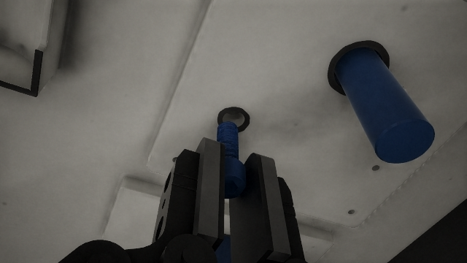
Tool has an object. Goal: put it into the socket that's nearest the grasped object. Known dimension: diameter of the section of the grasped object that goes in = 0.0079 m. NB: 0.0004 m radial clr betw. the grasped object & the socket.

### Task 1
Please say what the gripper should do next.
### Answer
Swing the object's back end 4° toward the camera, pivoting on its leading end. Shift the object 2 mm right. Then push it straight in.
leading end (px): (227, 129)
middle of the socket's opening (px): (233, 120)
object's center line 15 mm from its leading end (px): (227, 158)
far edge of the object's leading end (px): (227, 137)
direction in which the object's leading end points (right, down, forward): [-0.01, -0.68, 0.74]
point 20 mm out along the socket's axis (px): (235, 154)
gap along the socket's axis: 6 mm
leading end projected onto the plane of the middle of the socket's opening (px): (227, 120)
